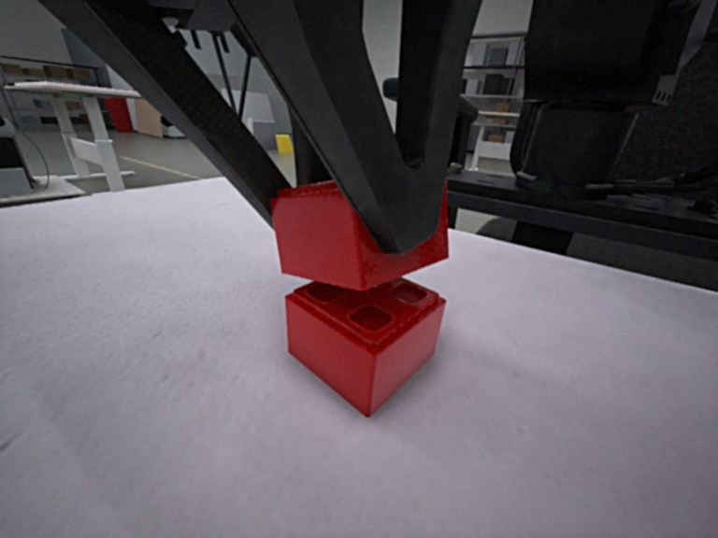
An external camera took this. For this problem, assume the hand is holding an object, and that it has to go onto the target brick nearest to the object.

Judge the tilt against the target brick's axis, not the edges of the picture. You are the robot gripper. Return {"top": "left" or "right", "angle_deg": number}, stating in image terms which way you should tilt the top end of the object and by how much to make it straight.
{"top": "right", "angle_deg": 10}

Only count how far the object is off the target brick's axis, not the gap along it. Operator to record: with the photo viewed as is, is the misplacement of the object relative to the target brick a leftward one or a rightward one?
Leftward

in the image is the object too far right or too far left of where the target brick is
too far left

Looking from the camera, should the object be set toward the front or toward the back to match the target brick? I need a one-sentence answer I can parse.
It should be set toward the front.

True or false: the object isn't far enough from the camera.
False

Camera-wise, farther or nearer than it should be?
Farther

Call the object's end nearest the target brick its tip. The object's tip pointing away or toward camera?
toward

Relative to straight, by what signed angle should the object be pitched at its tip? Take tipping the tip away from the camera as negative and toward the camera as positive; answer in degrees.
-14°

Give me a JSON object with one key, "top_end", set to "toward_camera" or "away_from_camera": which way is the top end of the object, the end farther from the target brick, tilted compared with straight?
{"top_end": "away_from_camera"}
